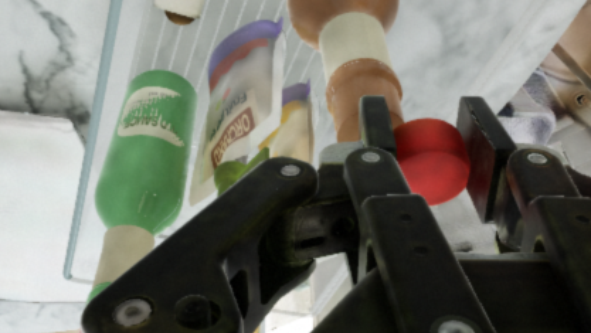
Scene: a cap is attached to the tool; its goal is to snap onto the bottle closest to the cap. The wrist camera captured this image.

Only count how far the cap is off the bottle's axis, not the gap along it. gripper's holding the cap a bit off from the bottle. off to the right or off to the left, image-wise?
to the right
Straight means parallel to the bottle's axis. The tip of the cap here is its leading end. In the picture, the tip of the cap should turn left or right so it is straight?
left
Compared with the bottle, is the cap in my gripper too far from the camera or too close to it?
It's too close to the camera.
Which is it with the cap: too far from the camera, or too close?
Too close to the camera, 1.4 mm.
